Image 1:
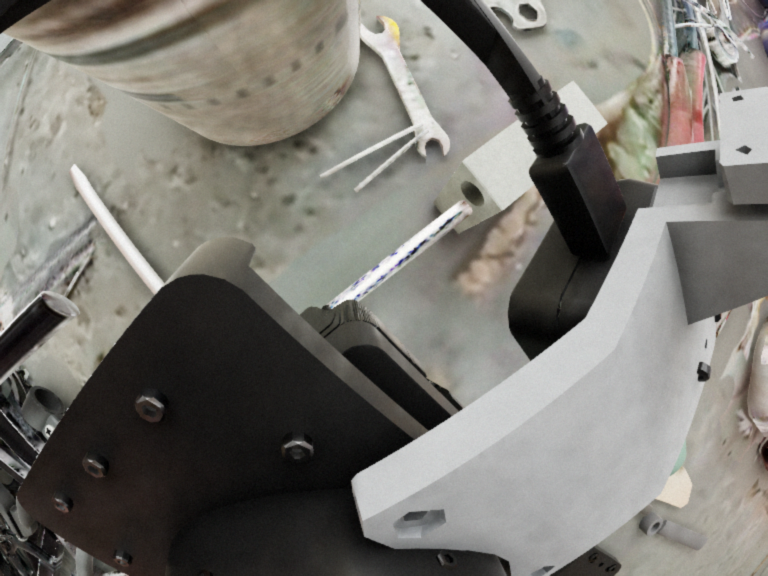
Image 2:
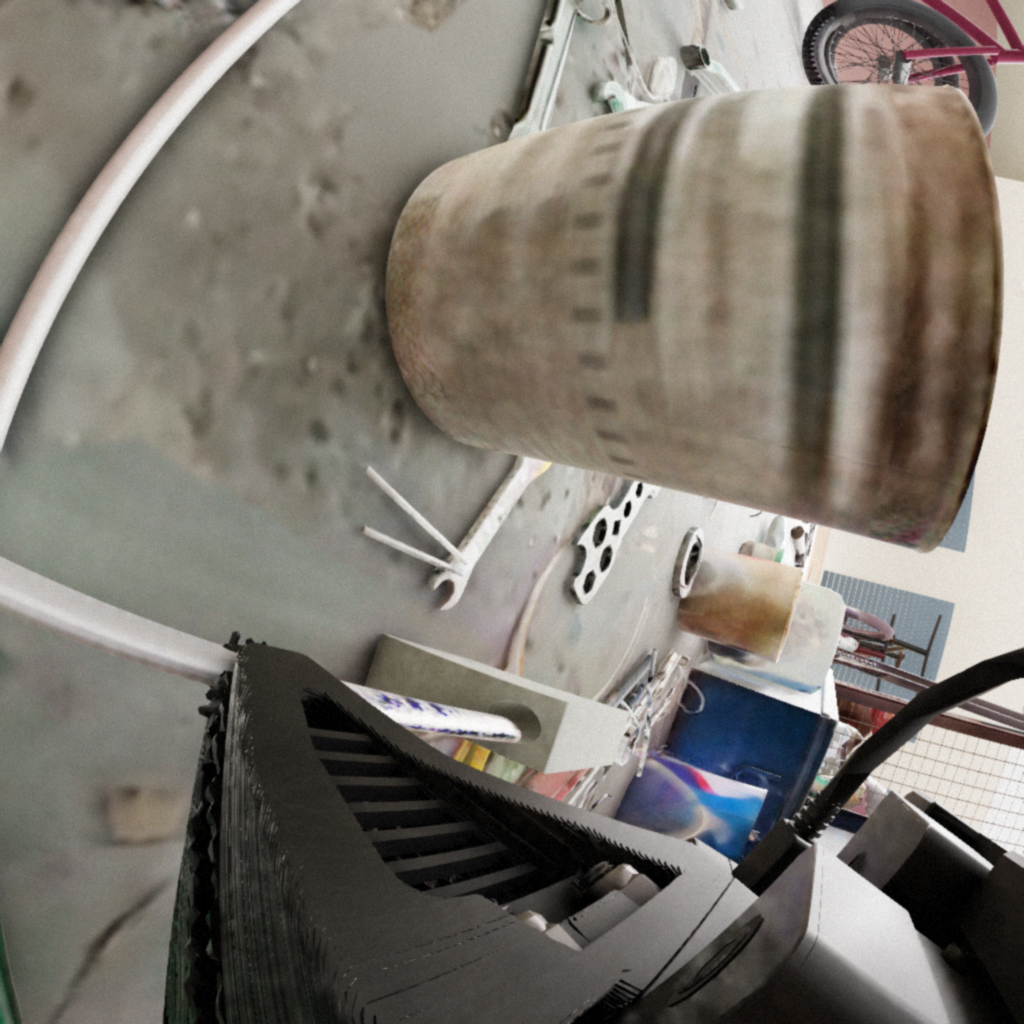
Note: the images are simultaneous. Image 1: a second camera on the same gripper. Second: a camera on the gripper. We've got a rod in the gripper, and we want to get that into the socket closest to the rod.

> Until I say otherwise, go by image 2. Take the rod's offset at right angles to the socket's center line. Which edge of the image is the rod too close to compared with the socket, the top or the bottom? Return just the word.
bottom
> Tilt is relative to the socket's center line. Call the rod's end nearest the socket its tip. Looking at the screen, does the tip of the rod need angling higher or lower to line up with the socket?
Higher
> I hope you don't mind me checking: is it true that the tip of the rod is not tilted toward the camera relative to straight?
No
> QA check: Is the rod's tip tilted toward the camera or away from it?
The tip is tilted 5° toward the camera.
